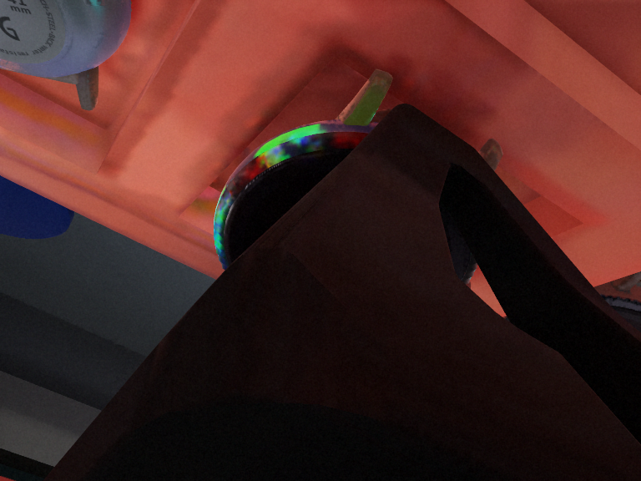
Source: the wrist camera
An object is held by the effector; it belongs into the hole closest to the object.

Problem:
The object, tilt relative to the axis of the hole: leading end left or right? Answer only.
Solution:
left
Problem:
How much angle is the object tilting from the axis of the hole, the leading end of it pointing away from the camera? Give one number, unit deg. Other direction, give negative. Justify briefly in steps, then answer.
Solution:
If it were straight, the object would be seen about 57° from end-on
It's seen about 39° from end-on
Its rear end leans 57 - 39 = 18° towards the camera, so its leading end points away from the camera
So: 18
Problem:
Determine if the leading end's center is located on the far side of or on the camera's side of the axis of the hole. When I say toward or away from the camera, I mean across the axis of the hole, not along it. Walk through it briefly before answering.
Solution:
Leading end at (348, 210), hole at (357, 219)
Gap along the axis ≈ 11.6 mm
Pushed straight in, it lands at (362, 157)
Its miss has a component of 60.7 px towards the camera
Scale that way ≈ 2.98 px/mm
Offset = 60.7 / 2.98 = 20.4 mm
So: camera's side
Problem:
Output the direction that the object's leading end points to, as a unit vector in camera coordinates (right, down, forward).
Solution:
[0.06, -0.66, 0.75]
